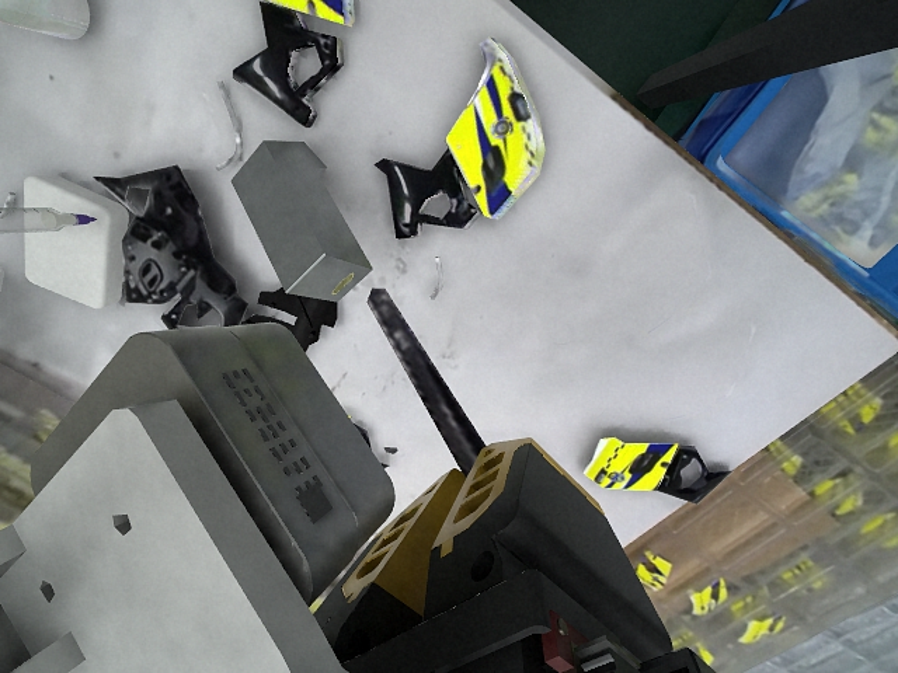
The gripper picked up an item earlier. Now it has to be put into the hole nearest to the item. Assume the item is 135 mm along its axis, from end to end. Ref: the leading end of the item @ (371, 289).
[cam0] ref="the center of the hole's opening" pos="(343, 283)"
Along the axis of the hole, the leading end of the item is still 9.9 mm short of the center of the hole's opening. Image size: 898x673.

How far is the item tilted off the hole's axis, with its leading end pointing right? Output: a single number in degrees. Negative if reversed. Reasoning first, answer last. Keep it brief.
Leading end at (371, 289)
50 mm back along its center line: (430, 385)
If it were straight, that would be at (427, 387)
The difference has a component of 3.7 px right
At about 2.51 px/mm, that's 3.7 / 2.51 = 1.5 mm
Its rear end leans asin(1.5 / 50) = 2° that way, so its leading end points left
=> -2
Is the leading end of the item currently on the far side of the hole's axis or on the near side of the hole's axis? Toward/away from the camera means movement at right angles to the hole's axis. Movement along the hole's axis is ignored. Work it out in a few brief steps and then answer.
Leading end at (371, 289), hole at (343, 283)
Gap along the axis ≈ 9.9 mm
Pushed straight in, it lands at (361, 271)
Its miss has a component of 2.5 px to the near side
Scale that way ≈ 1.17 px/mm
Offset = 2.5 / 1.17 = 2.1 mm
=> near side
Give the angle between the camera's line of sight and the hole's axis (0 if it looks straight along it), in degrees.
60 degrees
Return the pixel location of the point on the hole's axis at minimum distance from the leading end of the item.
(352, 301)
